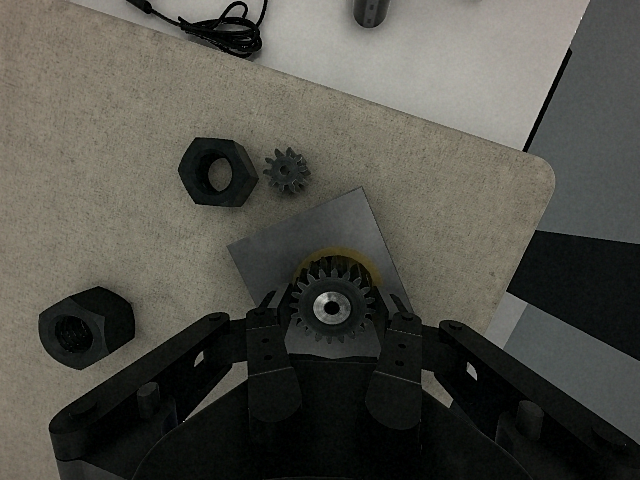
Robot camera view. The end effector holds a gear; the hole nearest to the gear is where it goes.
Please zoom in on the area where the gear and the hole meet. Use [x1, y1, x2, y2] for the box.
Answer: [270, 210, 420, 360]
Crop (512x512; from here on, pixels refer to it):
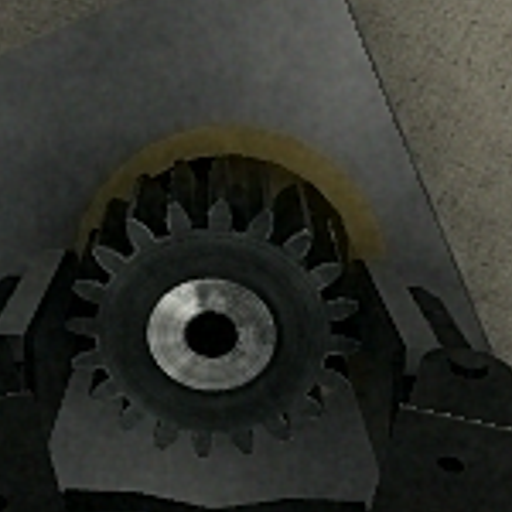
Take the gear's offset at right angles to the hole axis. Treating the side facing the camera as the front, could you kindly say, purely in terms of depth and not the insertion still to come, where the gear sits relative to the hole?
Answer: In front of it
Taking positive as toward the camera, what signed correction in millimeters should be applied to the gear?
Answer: -2.2 mm
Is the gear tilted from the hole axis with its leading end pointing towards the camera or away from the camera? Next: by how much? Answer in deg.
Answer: Towards, 8 degrees
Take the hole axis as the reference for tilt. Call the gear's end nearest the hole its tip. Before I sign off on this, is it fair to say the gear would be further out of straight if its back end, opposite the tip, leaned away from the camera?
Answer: Yes
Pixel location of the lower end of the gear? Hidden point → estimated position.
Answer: (212, 277)
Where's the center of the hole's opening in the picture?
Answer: (228, 280)
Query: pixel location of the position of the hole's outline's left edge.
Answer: (100, 277)
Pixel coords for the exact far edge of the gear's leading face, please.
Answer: (212, 388)
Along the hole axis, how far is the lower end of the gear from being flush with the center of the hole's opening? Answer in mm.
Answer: 4.5 mm
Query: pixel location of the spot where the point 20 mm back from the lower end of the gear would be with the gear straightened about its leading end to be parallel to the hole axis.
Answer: (211, 320)
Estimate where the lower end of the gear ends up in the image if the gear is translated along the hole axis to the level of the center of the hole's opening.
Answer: (213, 269)
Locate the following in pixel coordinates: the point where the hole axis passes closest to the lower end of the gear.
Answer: (228, 288)
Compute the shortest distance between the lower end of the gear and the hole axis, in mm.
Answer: 3.8 mm
